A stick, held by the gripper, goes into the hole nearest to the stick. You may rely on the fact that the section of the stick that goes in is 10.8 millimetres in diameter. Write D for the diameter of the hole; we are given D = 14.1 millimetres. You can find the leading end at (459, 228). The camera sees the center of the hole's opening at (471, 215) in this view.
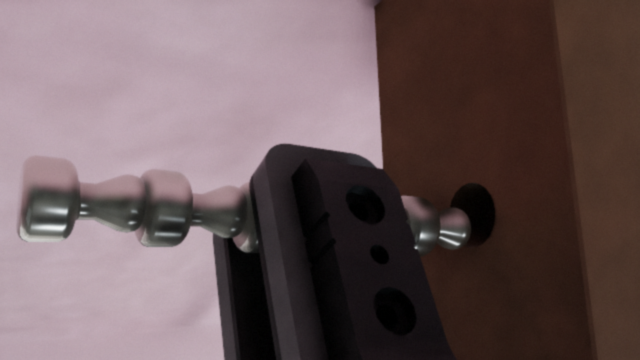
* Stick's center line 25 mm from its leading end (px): (360, 224)
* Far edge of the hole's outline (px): (449, 214)
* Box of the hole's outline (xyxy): [449, 182, 495, 247]
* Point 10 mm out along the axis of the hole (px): (434, 213)
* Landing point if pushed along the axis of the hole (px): (476, 229)
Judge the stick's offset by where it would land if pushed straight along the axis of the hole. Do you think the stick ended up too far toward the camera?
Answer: Yes
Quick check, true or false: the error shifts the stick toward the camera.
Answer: True
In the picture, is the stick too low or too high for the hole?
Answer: It's too low in the picture.
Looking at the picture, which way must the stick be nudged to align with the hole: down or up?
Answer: Up
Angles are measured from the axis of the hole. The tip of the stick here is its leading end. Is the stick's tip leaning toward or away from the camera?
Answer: It's leaning away from the camera.
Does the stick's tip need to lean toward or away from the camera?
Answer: It needs to lean toward the camera.
